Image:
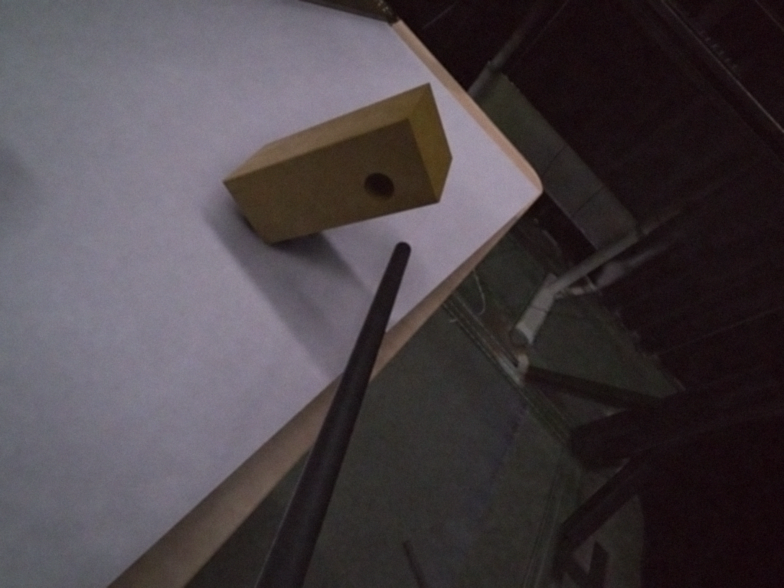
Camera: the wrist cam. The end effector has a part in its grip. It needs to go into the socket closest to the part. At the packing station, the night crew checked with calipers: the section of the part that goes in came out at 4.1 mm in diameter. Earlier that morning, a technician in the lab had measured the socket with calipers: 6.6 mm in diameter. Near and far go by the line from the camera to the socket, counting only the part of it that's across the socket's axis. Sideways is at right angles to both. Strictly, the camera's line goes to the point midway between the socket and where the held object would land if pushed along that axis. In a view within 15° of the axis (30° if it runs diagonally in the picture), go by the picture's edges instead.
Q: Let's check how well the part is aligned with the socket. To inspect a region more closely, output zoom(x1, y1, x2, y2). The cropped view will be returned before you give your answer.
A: zoom(280, 140, 480, 340)
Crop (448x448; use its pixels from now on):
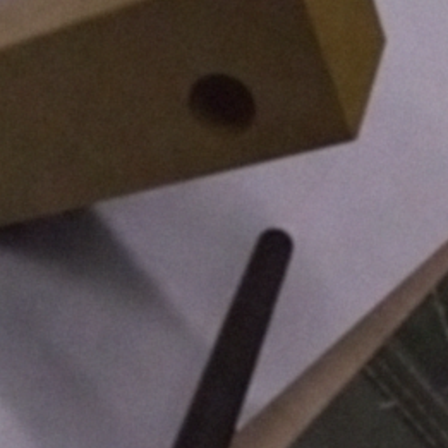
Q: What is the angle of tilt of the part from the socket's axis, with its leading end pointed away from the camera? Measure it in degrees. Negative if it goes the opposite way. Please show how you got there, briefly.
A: Leading end at (277, 239)
10 mm back along its center line: (255, 299)
If it were straight, that would be at (254, 300)
The difference has a component of 1.4 px towards the camera
At about 7.96 px/mm, that's 1.4 / 7.96 = 0.2 mm
Its rear end leans asin(0.2 / 10) = 1° that way, so its leading end points away from the camera
Final answer: 1
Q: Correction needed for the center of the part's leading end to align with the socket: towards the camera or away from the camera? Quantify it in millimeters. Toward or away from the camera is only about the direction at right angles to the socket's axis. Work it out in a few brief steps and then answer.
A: Leading end at (277, 239), socket at (222, 106)
Gap along the axis ≈ 1.6 mm
Pushed straight in, it lands at (280, 230)
Its miss has a component of 87.5 px away from the camera
Scale that way ≈ 8.49 px/mm
Offset = 87.5 / 8.49 = 10.3 mm
Final answer: Towards, 10.3 mm
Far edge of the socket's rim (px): (211, 134)
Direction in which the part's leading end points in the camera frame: [0.23, -0.65, 0.72]
